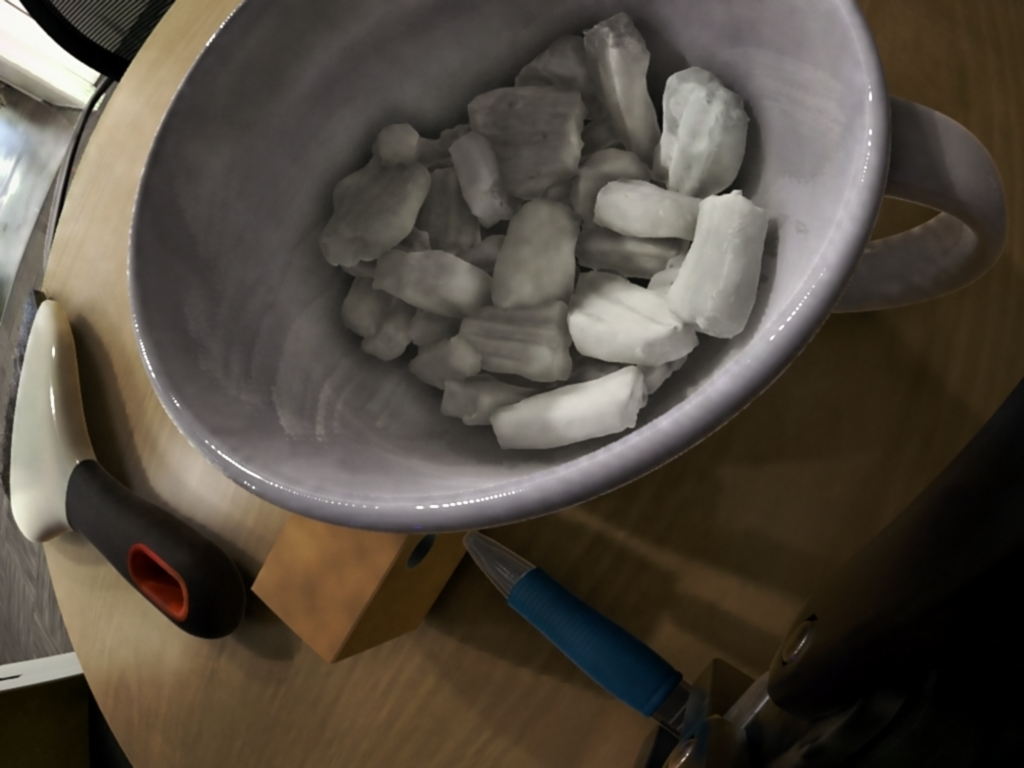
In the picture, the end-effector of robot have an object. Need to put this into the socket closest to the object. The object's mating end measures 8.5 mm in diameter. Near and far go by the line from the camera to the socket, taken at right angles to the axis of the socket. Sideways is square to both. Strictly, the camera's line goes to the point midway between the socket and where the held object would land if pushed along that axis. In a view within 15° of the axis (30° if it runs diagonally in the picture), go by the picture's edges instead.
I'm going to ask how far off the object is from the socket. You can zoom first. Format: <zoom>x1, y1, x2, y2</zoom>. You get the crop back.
<zoom>360, 410, 610, 660</zoom>
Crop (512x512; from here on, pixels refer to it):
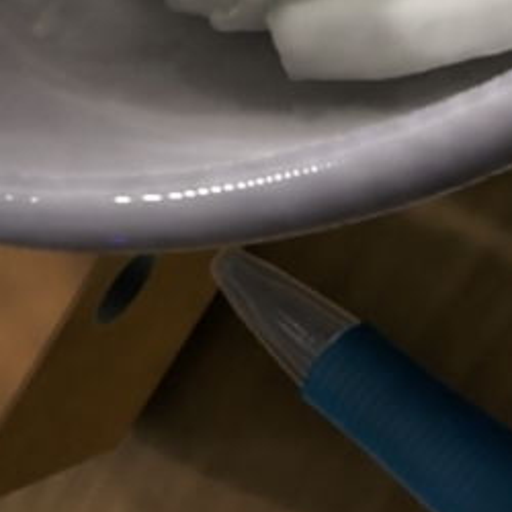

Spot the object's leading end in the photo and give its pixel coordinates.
(222, 259)

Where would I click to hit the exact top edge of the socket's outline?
(153, 250)

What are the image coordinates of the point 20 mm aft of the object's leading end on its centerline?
(356, 378)

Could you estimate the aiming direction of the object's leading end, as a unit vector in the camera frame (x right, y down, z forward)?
[-0.70, -0.45, 0.55]

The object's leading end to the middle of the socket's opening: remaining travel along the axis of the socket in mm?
5.5 mm

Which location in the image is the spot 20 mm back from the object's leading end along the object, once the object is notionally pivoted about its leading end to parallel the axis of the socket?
(379, 361)

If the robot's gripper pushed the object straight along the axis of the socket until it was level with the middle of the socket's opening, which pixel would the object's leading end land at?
(182, 232)

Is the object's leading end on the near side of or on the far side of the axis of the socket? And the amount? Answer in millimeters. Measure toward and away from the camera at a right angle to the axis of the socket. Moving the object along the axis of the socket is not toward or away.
4.8 mm to the far side

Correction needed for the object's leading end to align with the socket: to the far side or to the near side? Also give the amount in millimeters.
4.8 mm to the near side

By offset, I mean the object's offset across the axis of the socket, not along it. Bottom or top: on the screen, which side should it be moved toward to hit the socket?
bottom

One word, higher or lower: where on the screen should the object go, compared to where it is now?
lower

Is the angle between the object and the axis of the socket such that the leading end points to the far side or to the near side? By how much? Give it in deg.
13° to the far side

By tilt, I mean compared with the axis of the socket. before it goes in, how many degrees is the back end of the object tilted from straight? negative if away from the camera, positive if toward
+13°

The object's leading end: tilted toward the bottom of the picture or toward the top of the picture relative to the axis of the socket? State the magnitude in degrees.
8° up

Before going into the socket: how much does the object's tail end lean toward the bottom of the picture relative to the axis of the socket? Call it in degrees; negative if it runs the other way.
+8
